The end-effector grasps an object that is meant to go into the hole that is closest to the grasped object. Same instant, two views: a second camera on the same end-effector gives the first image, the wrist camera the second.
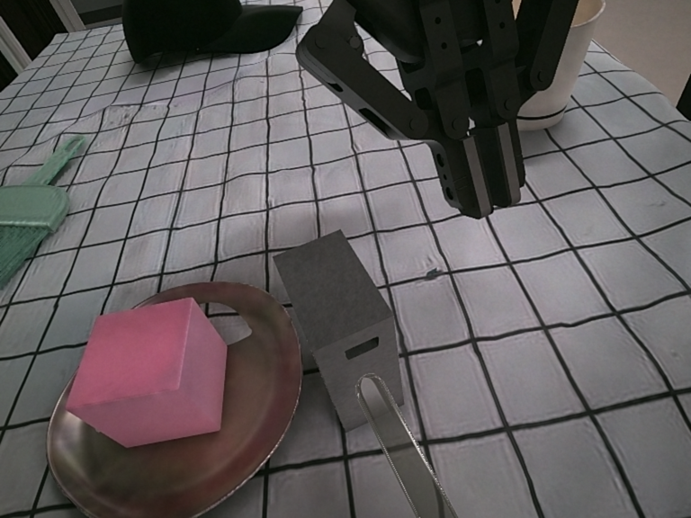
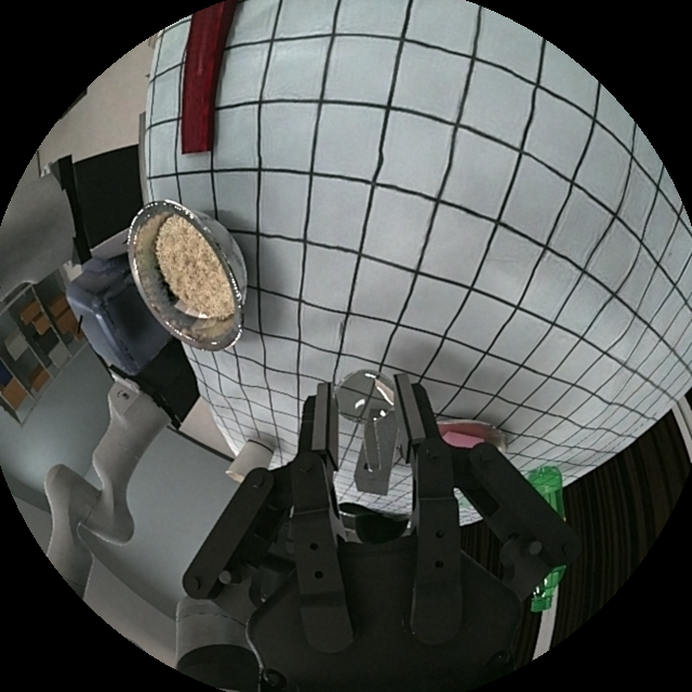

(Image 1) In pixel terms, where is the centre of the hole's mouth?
[362, 348]

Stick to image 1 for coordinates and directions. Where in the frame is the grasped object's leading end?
[364, 377]

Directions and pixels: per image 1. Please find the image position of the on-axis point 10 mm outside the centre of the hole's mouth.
[373, 370]

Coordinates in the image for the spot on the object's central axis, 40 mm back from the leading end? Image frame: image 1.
[425, 494]

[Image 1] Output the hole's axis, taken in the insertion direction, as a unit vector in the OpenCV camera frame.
[-0.38, -0.65, 0.66]

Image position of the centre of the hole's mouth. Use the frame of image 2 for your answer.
[371, 466]

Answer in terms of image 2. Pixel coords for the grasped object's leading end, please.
[374, 470]

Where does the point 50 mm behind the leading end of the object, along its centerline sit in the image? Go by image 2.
[371, 446]

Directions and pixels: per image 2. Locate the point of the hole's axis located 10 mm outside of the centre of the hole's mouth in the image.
[371, 462]

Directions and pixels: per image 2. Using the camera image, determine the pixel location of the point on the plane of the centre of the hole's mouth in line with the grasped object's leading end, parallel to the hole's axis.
[375, 476]

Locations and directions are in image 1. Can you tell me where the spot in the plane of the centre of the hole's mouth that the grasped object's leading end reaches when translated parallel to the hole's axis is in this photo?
[346, 342]

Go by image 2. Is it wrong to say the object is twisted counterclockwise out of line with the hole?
No

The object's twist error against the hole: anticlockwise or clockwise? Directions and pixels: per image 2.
The twist error is anticlockwise.

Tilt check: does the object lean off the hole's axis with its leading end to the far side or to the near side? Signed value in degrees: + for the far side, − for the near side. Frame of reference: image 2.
1

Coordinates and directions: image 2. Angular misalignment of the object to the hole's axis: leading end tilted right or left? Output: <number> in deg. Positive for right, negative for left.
1

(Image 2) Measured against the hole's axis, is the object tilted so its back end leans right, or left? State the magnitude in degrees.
Left, 1°

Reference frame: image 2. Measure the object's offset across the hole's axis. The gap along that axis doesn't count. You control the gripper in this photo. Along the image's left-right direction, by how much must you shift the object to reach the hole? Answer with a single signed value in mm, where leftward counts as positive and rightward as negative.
+3 mm

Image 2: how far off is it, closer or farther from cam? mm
closer, 10 mm

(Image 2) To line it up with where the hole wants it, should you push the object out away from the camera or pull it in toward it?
Push out
